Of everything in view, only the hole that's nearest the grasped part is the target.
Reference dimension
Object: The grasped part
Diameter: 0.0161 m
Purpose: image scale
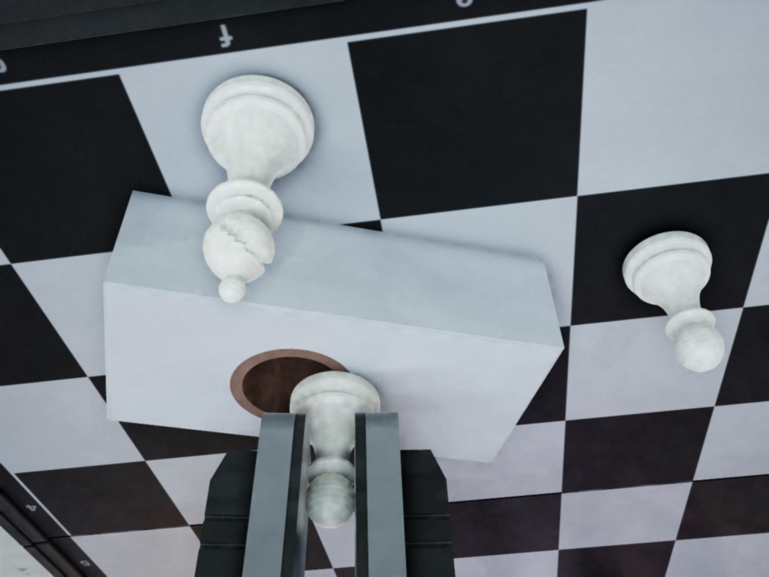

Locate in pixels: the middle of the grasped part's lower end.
x=335, y=399
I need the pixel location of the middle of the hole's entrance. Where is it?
x=293, y=388
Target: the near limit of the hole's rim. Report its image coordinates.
x=293, y=356
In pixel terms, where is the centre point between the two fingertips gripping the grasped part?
x=330, y=479
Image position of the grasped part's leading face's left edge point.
x=290, y=397
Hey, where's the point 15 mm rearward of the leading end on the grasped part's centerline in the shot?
x=332, y=467
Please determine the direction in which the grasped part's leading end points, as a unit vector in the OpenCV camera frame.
[-0.01, -0.63, 0.77]
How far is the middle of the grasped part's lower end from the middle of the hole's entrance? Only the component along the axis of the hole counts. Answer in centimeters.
0.08 cm
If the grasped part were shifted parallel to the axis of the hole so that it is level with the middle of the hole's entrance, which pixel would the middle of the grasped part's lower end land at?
x=335, y=396
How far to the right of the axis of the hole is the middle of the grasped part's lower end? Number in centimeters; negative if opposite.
0.77
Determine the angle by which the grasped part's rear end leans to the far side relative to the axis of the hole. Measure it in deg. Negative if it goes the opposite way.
-6.6
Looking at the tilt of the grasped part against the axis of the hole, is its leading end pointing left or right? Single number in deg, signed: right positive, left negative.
1.2
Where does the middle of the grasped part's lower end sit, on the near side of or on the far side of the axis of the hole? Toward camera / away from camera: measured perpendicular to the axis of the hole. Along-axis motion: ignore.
Far side
